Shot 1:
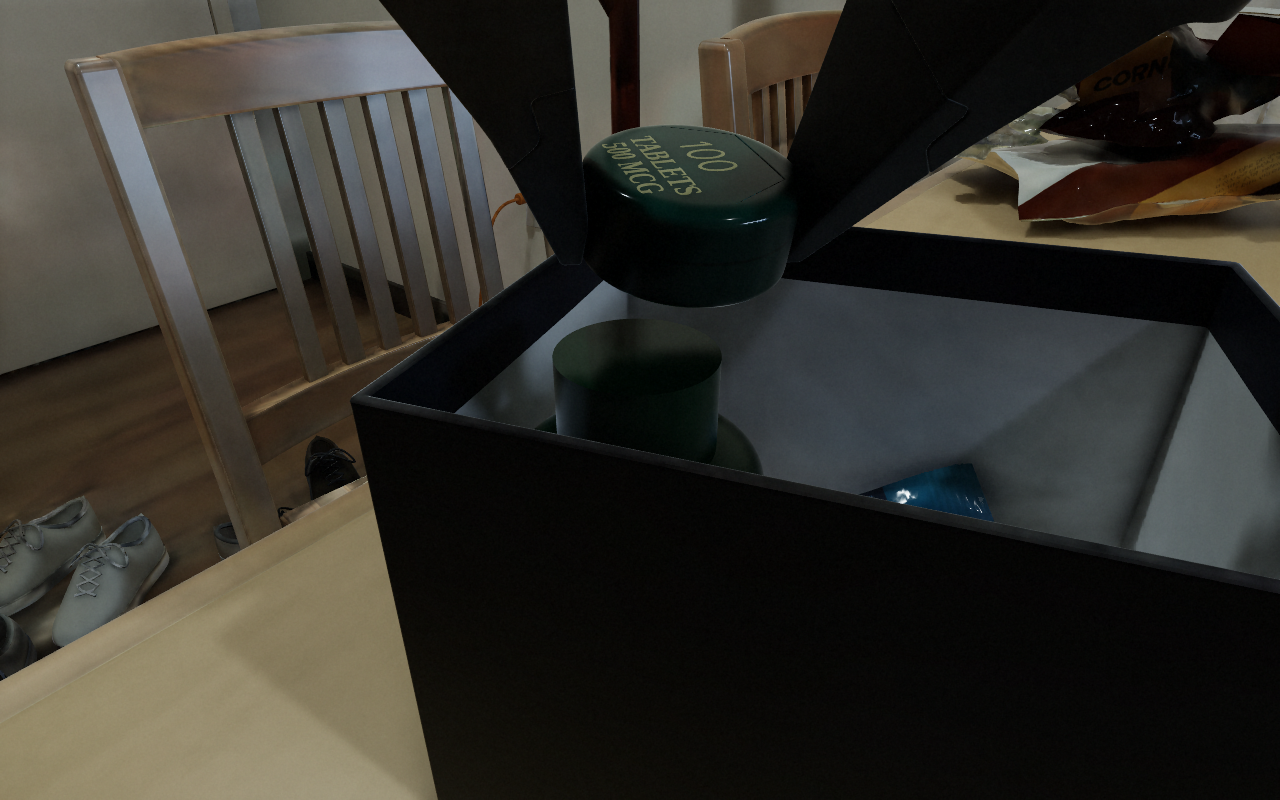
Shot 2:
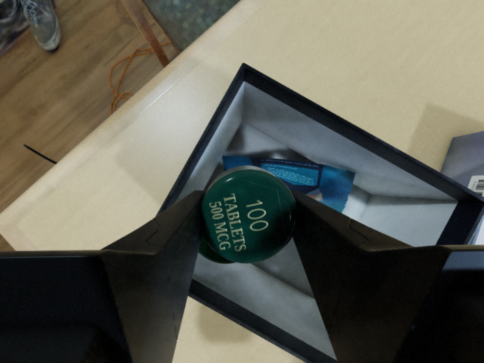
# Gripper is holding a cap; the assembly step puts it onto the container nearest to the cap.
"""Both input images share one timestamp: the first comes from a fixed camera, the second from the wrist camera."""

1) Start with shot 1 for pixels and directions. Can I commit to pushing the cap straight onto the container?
No. Tilt the cap's back end 4 degrees left and 10 degrees farther from the camera, pivoting on its leading end. Move the cap 0.008 m left and 0.017 m closer to the camera. Then guide it straight on.
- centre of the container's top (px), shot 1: (637, 353)
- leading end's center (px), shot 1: (682, 251)
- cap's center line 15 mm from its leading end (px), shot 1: (692, 178)
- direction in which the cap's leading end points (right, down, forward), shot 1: [-0.08, 0.75, 0.65]
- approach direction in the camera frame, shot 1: [0.00, 0.86, 0.50]
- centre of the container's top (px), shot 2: (223, 232)
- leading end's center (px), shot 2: (246, 206)
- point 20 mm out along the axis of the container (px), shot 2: (220, 241)
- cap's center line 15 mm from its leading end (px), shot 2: (248, 217)
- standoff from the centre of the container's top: 0.014 m
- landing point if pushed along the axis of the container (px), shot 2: (245, 204)
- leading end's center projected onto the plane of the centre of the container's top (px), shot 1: (680, 316)
